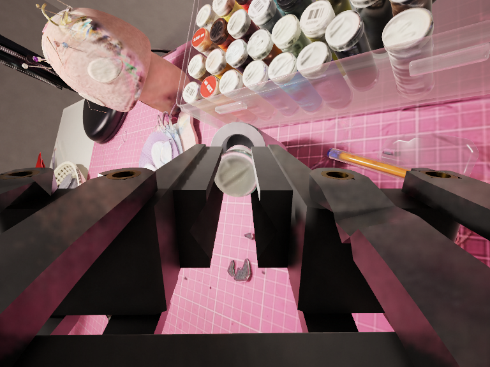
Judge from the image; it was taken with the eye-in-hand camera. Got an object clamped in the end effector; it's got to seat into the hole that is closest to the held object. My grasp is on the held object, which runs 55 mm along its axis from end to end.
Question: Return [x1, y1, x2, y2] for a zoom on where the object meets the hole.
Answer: [190, 110, 290, 210]
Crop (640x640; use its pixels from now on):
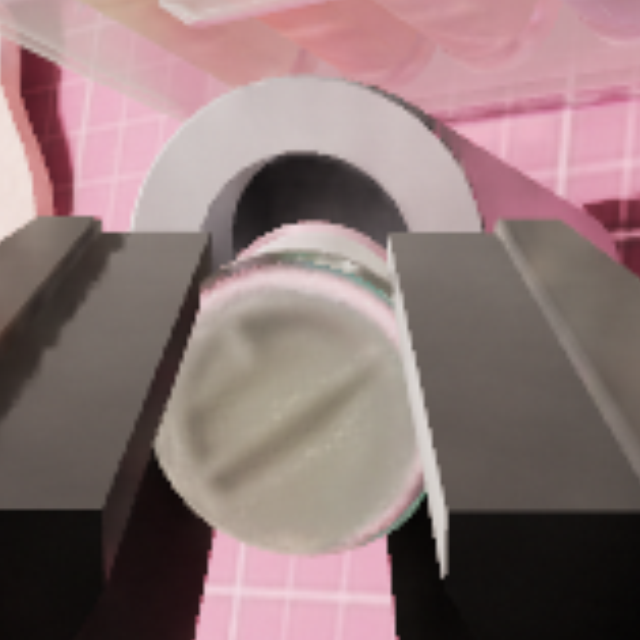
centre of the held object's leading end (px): [318, 323]
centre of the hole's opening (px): [306, 261]
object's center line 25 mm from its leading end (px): [308, 345]
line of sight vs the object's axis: 5 degrees
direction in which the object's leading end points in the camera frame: [0.01, -0.16, 0.99]
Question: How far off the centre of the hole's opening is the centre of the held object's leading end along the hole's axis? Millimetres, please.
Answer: Unclear from nearly end-on: probably 0 to 15 mm. A look from the side would settle it.
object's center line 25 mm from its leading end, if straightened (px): [292, 364]
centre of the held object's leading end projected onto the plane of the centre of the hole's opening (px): [321, 318]
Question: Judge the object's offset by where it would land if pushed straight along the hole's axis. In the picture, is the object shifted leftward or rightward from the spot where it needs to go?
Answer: It's shifted rightward.
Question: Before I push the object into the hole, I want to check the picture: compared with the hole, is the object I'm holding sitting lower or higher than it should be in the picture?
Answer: lower
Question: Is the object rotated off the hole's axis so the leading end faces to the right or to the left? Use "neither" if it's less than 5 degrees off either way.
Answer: neither
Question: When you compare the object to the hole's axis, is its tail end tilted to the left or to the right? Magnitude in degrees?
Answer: 3 degrees right
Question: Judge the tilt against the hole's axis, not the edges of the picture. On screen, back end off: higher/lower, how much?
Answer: Higher, 4°
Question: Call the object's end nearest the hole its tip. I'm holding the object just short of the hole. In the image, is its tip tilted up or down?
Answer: Down
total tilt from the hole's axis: 5 degrees
